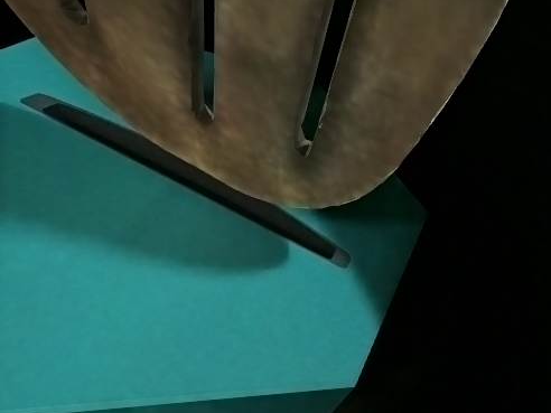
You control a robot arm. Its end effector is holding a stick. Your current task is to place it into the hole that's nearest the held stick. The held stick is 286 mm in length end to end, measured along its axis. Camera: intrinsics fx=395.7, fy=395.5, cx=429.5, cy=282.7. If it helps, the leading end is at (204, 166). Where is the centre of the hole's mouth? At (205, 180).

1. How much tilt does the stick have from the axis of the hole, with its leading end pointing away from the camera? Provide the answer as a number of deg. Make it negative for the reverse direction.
+6.2
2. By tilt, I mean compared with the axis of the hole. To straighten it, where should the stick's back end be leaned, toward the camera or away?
It should be leaned away from the camera.
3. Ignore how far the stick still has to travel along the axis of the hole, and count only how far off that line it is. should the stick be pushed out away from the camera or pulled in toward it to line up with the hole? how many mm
pushed out away from the camera, 1.7 mm
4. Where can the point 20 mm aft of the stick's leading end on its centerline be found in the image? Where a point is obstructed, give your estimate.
(202, 67)
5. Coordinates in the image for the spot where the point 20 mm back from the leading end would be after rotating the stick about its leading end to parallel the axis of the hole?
(203, 57)
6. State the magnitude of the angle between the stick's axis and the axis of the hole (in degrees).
6.2°
